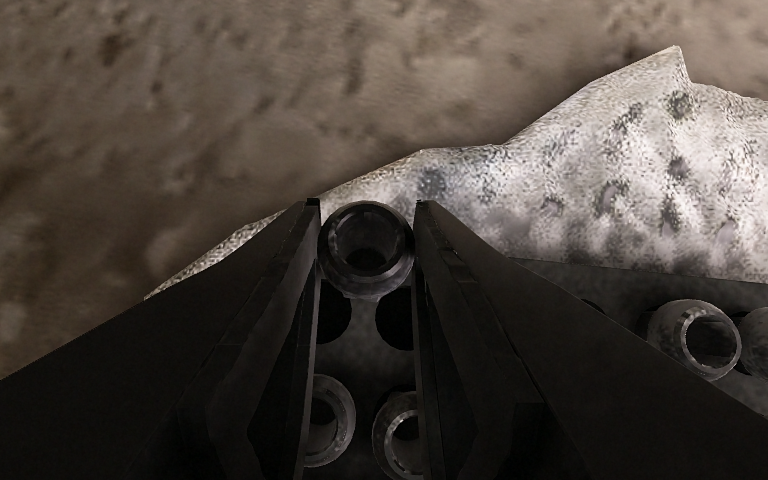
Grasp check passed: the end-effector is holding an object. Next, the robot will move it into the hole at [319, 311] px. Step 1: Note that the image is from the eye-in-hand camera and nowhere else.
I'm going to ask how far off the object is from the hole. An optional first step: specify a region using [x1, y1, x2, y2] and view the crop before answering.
[250, 190, 520, 460]
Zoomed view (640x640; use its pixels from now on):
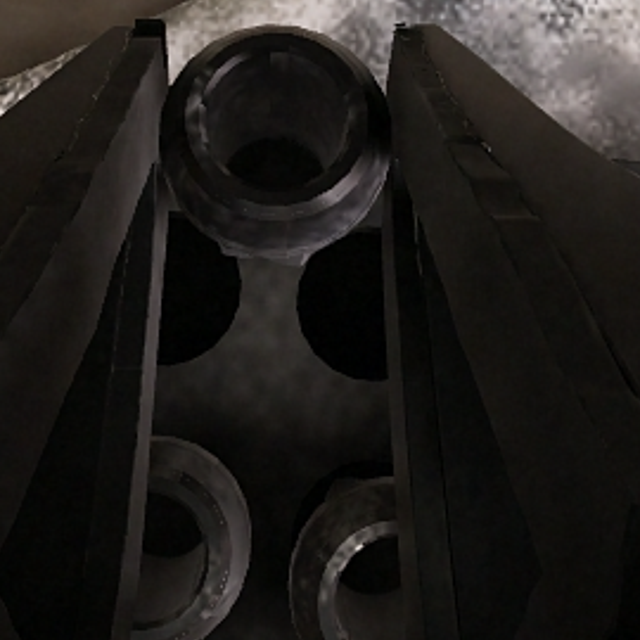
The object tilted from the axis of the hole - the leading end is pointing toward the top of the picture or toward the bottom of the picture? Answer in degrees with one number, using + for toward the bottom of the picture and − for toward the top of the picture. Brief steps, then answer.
Leading end at (273, 196)
20 mm back along its center line: (275, 144)
If it were straight, that would be at (274, 173)
The difference has a component of 29.5 px toward the top of the picture
At about 10.48 px/mm, that's 29.5 / 10.48 = 2.8 mm
Its back end leans asin(2.8 / 20) = 8° that way, so its leading end points toward the bottom of the picture
Final answer: 8
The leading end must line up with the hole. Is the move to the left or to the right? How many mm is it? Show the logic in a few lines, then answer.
Leading end at (273, 196), hole at (164, 287)
Gap along the axis ≈ 9.7 mm
Pushed straight in, it lands at (272, 204)
Its miss has a component of 106.7 px to the right
Scale that way ≈ 8.24 px/mm
Offset = 106.7 / 8.24 = 12.9 mm
Final answer: left, 12.9 mm
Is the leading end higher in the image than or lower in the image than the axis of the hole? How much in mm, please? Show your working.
Leading end at (273, 196), hole at (164, 287)
Gap along the axis ≈ 9.7 mm
Pushed straight in, it lands at (272, 204)
Its miss has a component of 82.7 px toward the top of the picture
Scale that way ≈ 8.26 px/mm
Offset = 82.7 / 8.26 = 10.0 mm
Final answer: higher, 10.0 mm
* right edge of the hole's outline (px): (241, 287)
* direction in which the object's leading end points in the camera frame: [-0.05, 0.32, 0.95]
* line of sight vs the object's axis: 14°
